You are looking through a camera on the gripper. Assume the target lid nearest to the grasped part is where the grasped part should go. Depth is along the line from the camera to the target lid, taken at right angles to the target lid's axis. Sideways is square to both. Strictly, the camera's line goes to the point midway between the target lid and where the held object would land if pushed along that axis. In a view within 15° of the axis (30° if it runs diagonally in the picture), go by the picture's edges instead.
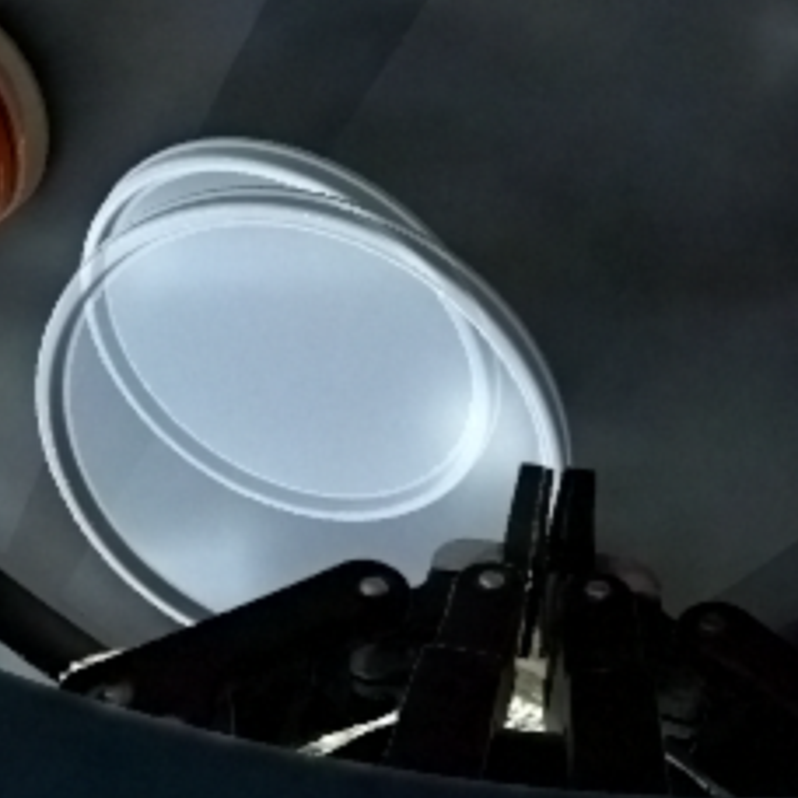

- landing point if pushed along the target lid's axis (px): (353, 351)
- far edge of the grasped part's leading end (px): (185, 603)
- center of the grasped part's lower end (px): (291, 452)
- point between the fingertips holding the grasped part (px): (552, 499)
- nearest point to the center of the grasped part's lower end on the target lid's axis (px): (201, 456)
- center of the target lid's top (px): (268, 361)

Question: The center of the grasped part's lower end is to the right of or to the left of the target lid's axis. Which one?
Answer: right

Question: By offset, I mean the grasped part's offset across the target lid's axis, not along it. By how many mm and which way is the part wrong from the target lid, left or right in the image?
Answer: 16.1 mm right

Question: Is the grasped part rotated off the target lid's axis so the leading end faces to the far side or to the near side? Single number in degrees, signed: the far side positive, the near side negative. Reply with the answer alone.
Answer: 15

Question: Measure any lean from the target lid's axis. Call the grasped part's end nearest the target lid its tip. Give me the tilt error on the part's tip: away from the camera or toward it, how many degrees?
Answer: Away from the camera, 15°
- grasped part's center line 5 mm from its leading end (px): (284, 464)
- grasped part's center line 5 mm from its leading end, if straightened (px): (281, 467)
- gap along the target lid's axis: 37.4 mm
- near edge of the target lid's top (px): (365, 206)

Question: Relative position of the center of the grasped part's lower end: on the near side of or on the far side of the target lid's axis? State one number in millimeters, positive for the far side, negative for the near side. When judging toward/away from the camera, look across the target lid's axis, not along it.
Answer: -20.3

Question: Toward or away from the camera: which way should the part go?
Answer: Away from the camera
